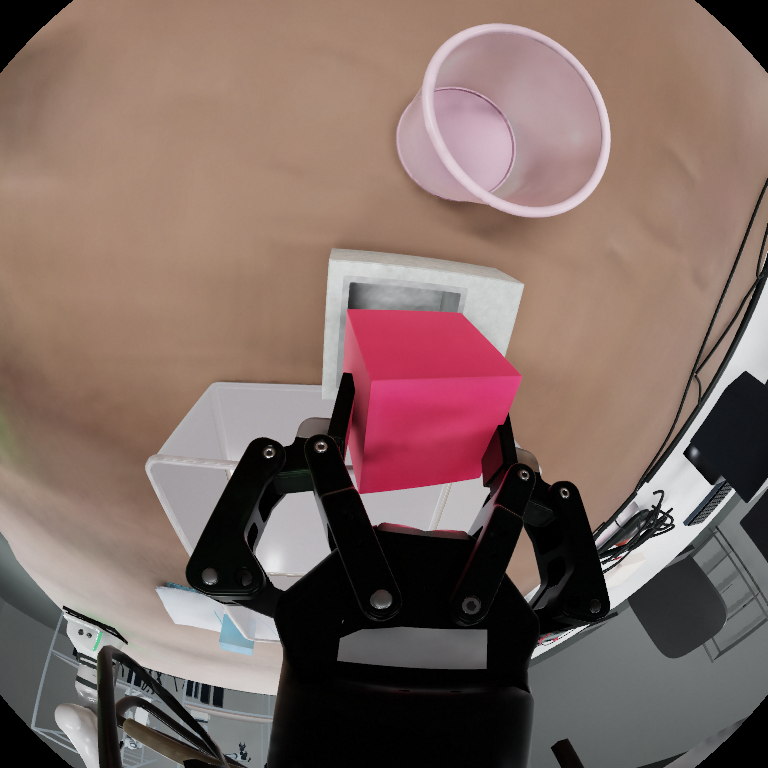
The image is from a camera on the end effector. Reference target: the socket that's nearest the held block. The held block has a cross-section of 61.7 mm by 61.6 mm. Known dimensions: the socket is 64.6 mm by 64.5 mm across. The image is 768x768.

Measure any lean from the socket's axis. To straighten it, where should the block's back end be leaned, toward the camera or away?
It should be leaned toward the camera.

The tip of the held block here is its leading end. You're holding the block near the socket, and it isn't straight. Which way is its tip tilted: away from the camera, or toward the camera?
toward

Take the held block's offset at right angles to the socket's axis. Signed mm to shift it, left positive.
-4.7 mm

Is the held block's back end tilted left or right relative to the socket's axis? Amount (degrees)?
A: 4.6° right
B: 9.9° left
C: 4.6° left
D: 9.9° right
A

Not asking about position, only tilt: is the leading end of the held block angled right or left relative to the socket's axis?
Left

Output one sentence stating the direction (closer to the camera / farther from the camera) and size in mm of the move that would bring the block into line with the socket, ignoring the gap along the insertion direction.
Move it 3.3 mm closer to the camera.

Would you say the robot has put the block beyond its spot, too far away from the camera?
Yes

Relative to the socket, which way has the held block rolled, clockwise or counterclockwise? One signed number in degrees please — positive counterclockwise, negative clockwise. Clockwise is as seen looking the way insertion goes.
0.9

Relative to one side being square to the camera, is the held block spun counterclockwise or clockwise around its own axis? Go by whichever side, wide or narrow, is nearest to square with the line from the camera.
Clockwise

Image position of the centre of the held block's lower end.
(398, 361)

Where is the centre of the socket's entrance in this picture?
(399, 339)

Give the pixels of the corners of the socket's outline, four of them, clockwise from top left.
(349, 282), (461, 293), (440, 388), (341, 383)

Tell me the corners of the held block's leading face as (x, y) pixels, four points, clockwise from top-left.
(346, 308), (461, 312), (438, 403), (340, 408)

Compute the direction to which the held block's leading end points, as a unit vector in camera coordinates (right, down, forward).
[-0.22, -0.57, 0.79]

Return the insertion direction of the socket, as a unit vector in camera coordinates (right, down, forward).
[-0.11, -0.51, 0.85]

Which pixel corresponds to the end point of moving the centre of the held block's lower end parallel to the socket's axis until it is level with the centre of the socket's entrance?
(393, 346)

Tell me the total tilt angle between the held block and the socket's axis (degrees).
8.3
